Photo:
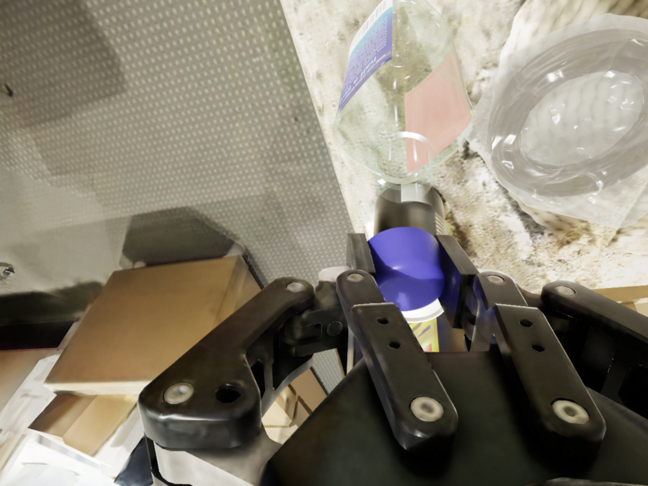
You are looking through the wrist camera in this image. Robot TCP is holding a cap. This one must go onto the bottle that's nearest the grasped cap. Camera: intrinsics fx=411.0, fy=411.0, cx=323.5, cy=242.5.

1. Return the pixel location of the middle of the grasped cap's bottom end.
(399, 253)

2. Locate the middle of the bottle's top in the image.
(403, 181)

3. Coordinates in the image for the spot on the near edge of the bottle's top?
(403, 156)

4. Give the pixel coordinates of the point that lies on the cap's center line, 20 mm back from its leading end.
(405, 293)

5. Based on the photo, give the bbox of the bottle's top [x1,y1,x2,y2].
[374, 156, 433, 203]

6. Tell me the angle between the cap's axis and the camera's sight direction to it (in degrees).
50°

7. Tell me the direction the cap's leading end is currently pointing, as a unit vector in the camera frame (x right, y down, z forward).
[0.00, -0.74, 0.67]

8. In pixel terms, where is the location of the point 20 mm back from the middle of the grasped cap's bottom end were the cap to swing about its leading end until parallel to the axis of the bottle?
(399, 292)

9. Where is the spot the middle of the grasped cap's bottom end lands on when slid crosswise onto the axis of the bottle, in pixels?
(404, 233)

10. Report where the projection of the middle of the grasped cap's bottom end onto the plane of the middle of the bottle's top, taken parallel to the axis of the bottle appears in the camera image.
(399, 200)

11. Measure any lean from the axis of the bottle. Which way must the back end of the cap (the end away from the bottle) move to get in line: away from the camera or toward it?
Toward it

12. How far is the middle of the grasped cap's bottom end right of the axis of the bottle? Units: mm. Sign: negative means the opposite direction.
-2

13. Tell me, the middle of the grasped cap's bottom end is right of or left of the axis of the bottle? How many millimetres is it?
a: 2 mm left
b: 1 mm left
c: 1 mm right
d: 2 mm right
a

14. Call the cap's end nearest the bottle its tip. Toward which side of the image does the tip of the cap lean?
Left

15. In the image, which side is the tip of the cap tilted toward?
Left

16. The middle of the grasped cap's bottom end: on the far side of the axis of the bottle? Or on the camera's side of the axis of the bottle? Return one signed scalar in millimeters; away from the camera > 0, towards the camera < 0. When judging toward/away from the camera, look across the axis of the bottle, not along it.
11
